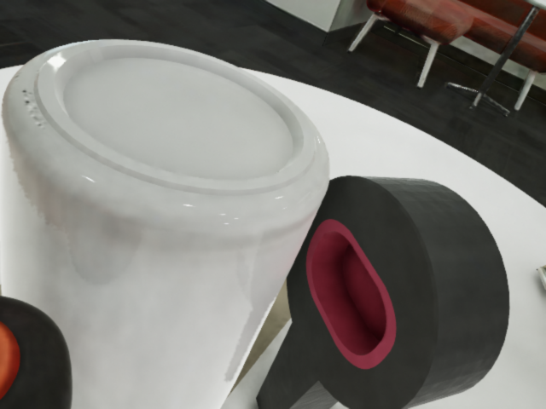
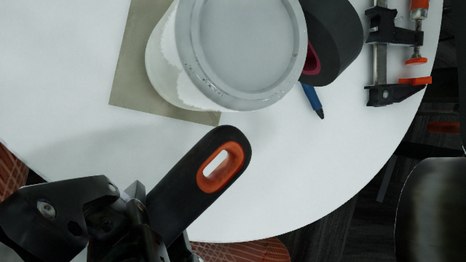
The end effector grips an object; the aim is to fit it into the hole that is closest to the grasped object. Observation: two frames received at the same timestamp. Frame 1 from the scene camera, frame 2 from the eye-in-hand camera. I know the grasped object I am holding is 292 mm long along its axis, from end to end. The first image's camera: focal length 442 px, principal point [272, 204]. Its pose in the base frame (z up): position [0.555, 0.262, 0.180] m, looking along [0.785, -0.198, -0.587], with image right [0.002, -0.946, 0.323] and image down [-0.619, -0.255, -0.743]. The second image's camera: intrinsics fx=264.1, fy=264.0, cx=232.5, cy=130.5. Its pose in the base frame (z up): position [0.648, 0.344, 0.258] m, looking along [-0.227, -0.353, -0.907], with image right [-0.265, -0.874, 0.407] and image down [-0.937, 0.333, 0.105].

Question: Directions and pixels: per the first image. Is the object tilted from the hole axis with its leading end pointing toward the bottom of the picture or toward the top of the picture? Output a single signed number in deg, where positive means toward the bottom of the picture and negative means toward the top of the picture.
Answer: -2.9
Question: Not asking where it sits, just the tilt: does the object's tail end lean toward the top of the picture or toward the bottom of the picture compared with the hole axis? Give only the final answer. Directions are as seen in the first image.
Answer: down
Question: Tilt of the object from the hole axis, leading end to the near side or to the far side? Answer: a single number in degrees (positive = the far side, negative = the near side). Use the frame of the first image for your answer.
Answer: -2.9
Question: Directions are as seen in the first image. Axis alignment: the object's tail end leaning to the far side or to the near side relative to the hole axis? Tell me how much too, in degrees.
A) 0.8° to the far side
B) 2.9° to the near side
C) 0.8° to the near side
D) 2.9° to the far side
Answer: D
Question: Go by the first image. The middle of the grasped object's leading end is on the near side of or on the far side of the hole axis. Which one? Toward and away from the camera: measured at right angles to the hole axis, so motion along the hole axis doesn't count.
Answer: near side
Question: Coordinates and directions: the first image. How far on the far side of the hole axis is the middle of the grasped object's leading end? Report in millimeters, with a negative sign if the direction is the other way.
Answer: -15
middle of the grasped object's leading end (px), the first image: [72, 375]
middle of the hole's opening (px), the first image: [343, 291]
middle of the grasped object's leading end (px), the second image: [243, 134]
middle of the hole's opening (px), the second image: [298, 49]
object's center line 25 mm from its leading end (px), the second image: [217, 158]
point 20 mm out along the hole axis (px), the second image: [281, 65]
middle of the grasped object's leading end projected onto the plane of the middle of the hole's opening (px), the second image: [314, 67]
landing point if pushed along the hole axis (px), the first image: [383, 324]
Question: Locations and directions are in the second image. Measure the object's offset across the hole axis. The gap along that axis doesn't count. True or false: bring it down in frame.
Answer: False
